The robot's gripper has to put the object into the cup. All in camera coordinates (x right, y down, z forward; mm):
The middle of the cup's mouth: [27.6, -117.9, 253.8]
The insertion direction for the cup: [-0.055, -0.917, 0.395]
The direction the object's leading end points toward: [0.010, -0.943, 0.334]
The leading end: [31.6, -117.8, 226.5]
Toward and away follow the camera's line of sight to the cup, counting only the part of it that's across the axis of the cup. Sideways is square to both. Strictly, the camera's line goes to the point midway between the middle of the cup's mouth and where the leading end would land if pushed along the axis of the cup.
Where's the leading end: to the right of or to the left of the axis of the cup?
right
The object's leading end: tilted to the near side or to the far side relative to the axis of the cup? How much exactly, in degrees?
near side, 3 degrees
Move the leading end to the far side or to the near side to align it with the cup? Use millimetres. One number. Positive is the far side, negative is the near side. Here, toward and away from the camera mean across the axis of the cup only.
23.6
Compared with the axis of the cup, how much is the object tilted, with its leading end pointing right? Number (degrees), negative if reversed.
4
